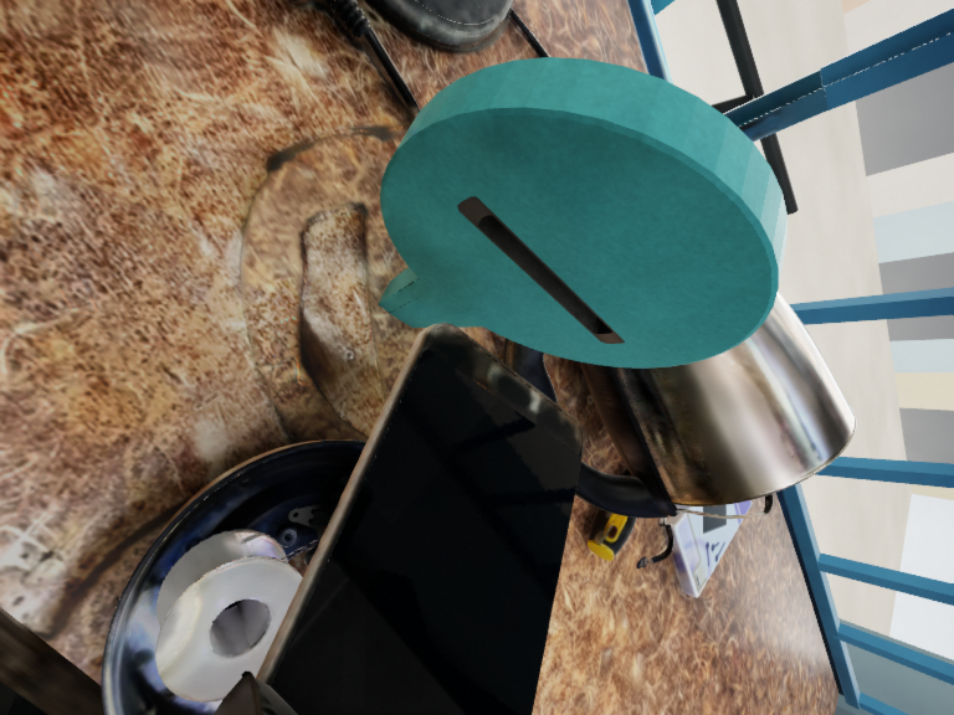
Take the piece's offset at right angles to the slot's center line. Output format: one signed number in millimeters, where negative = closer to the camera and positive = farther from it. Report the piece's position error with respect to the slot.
-5
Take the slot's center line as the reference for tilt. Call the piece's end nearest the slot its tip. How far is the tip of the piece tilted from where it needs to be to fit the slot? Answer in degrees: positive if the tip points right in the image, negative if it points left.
-3°
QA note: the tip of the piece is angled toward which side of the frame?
Left
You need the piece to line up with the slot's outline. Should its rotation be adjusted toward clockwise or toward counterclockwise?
It should be adjusted toward clockwise.
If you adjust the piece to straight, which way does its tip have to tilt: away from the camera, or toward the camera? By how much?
Toward the camera, 10 degrees
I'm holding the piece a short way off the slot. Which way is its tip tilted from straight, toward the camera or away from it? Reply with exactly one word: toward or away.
away
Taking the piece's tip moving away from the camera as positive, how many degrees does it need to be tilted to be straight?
-10°
